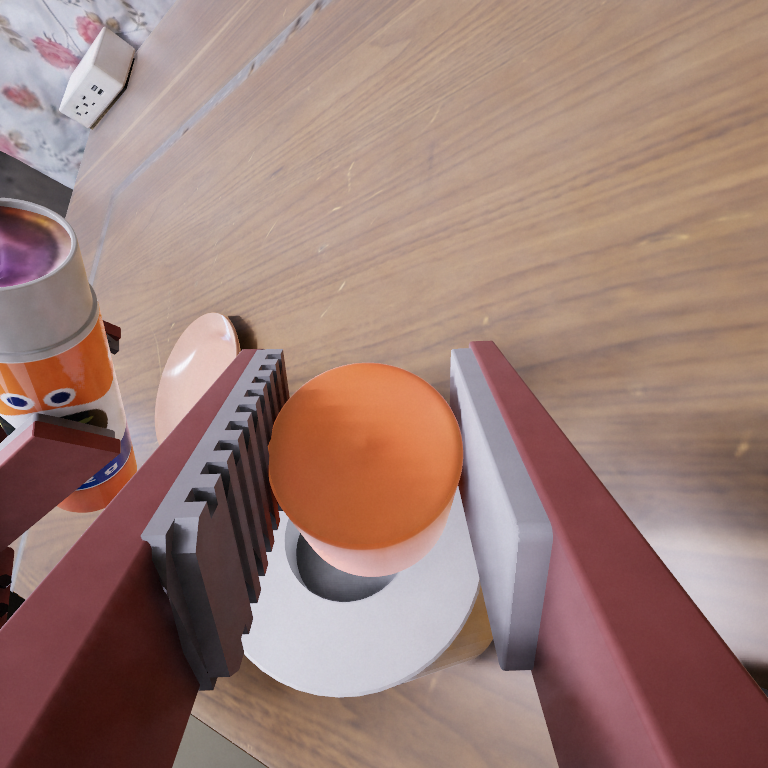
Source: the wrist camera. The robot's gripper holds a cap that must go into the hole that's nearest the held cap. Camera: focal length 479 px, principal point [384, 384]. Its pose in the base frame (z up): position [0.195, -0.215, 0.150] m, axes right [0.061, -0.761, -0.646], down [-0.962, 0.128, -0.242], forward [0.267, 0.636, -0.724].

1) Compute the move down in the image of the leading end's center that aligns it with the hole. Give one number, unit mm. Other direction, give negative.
-3.3
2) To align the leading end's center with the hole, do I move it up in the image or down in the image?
up
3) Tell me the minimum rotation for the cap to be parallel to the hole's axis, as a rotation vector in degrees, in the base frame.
[-1, 2, 2]
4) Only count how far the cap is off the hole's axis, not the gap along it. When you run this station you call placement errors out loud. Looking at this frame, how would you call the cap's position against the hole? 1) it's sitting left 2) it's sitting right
2
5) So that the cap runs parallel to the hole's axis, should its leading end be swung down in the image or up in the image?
down
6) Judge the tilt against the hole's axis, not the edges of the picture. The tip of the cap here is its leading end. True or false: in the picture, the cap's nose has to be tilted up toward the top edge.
False
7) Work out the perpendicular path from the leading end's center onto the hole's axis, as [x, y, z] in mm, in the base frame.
[2.5, 7.7, 4.9]
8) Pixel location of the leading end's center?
[373, 495]
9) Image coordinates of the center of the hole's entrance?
[347, 533]
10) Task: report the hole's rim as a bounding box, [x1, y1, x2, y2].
[284, 474, 409, 602]
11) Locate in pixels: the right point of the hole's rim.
[409, 533]
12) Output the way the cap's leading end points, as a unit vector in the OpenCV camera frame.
[0.03, 0.48, 0.88]
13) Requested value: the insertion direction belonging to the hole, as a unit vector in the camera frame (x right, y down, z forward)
[0.04, 0.53, 0.85]
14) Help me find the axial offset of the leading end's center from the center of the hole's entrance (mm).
38.9
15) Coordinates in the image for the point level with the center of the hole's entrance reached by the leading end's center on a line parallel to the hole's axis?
[382, 546]
